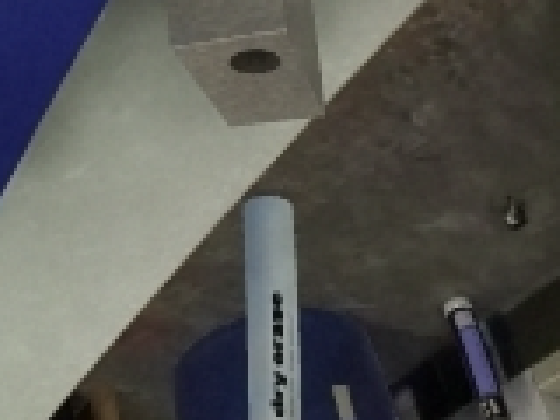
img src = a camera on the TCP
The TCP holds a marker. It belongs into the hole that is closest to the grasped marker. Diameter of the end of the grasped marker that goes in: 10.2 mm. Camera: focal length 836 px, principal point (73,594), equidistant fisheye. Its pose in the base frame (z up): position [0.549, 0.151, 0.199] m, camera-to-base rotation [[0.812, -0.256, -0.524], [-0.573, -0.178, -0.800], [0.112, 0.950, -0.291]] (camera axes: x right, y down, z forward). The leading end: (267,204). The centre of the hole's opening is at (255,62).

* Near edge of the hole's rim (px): (254,50)
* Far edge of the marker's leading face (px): (268,214)
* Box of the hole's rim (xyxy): [229, 50, 281, 73]
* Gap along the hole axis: 33.7 mm
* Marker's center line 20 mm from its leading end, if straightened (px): (272,296)
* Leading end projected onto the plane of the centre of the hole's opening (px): (257,65)

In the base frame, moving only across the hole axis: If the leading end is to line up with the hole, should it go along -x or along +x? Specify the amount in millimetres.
0.2 mm +x

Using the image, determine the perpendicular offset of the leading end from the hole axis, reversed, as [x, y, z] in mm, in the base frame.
[0.2, 1.6, 0.5]

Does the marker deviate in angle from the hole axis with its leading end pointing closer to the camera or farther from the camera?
Farther

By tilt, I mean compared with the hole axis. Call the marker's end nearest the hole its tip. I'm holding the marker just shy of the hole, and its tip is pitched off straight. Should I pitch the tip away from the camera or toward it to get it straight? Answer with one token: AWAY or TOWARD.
TOWARD

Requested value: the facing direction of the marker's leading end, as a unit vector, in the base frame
[0.29, 0.21, -0.93]
